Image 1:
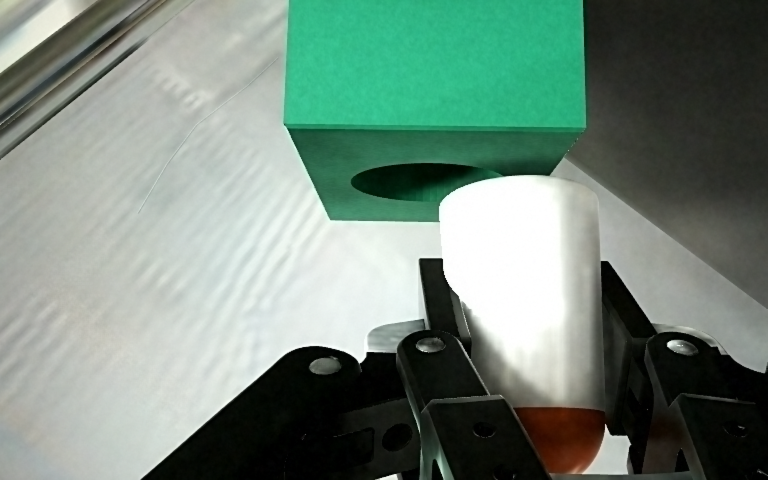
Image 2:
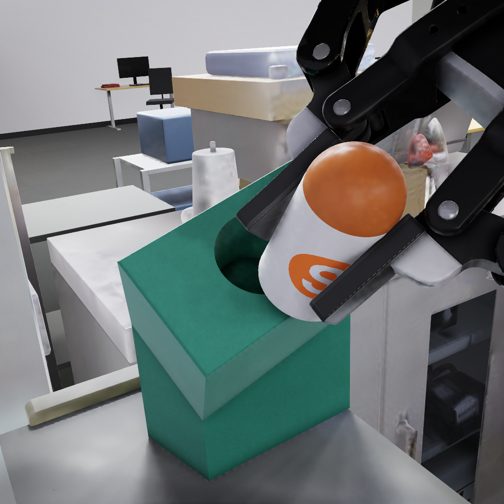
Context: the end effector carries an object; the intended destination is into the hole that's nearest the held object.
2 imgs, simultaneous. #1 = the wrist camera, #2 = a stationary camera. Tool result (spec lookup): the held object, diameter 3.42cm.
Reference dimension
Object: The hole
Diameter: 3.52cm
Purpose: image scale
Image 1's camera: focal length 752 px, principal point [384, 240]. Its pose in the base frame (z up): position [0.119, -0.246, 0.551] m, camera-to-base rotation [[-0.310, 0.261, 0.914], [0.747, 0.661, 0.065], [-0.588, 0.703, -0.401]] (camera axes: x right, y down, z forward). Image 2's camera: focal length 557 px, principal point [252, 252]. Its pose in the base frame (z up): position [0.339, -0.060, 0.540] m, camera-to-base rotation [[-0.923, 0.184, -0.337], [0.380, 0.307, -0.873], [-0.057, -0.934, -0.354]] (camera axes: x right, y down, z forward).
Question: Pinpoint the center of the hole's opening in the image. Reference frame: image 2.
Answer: [262, 251]
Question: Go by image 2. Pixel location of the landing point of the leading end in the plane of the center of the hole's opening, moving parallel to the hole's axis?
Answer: [303, 284]
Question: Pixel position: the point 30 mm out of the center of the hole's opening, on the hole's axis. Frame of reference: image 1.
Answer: [427, 318]
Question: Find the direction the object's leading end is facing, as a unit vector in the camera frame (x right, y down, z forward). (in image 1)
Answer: [0.00, -0.95, 0.31]
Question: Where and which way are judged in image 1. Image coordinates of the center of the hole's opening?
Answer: [428, 184]
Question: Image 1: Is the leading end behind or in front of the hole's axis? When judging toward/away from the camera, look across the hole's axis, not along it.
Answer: In front
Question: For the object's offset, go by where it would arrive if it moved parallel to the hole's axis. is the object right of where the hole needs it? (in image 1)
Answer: yes
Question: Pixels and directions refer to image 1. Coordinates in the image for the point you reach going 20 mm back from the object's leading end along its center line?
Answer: [522, 292]
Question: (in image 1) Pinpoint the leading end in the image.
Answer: [517, 204]
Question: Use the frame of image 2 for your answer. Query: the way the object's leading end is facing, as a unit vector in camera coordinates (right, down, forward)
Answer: [-0.22, 0.56, 0.80]
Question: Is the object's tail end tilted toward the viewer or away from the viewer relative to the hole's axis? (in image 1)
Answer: Toward
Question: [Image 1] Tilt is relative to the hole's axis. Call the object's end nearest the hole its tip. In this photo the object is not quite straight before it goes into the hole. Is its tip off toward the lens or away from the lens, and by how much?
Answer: Away from the lens, 8°
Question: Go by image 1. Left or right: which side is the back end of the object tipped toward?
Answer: Right
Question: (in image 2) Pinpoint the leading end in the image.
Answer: [305, 278]
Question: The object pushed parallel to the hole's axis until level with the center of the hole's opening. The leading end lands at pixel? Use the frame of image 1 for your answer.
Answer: [517, 182]
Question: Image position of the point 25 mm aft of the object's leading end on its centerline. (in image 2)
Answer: [329, 236]
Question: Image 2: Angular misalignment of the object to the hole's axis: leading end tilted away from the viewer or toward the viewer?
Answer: Toward
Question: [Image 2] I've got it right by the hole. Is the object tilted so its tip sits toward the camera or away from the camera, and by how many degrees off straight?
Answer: Tip toward the camera, 6°
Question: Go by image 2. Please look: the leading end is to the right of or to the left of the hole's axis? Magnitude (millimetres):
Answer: Right, 17 mm
